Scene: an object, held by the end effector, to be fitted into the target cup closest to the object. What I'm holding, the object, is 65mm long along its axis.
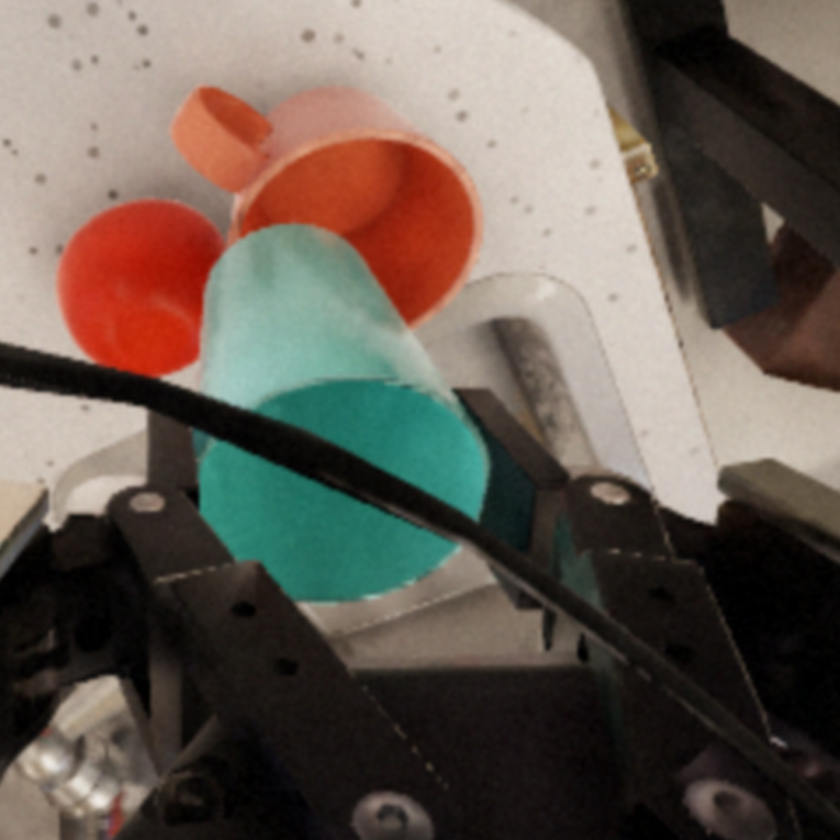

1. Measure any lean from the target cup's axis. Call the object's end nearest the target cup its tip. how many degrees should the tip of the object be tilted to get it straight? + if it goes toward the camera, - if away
+5°

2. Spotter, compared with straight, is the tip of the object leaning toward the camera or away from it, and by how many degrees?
Away from the camera, 5°

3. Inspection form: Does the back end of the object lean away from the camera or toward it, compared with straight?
The back end leans 5° toward the camera.

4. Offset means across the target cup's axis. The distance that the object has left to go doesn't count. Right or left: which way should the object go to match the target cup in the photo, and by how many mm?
Right, 17.3 mm

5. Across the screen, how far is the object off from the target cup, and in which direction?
17.3 mm to the left
